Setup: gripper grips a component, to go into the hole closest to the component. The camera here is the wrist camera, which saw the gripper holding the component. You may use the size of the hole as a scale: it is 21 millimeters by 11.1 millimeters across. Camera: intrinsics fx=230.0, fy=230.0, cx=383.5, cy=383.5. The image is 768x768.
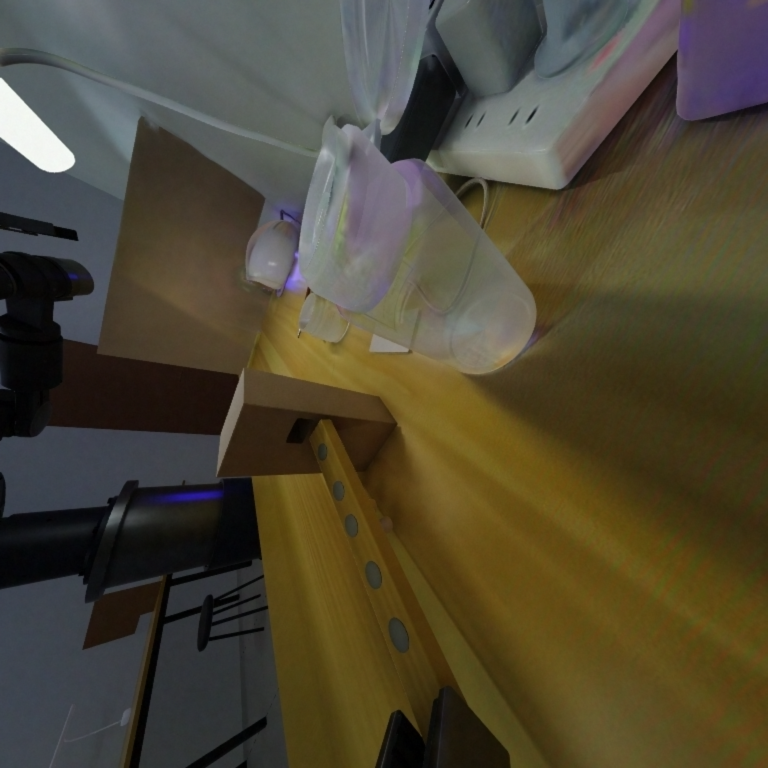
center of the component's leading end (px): (319, 428)
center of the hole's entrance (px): (299, 431)
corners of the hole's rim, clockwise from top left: (296, 417), (314, 419), (302, 443), (284, 442)
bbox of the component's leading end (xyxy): [308, 418, 331, 438]
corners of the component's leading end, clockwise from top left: (320, 418), (331, 419), (319, 438), (308, 438)
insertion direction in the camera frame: [-0.43, -0.56, 0.71]
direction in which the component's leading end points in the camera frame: [-0.49, -0.64, 0.59]
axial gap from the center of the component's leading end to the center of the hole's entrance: 3.0 mm
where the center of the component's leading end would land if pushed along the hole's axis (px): (318, 425)
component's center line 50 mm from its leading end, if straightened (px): (343, 501)
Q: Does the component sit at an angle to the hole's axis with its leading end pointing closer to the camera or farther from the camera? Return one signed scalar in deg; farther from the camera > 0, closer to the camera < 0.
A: -8
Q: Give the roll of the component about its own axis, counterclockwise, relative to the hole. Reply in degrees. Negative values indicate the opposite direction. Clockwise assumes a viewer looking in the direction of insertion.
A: -1
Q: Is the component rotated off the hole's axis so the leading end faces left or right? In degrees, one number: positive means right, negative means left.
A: -4
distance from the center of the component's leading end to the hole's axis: 12.0 mm
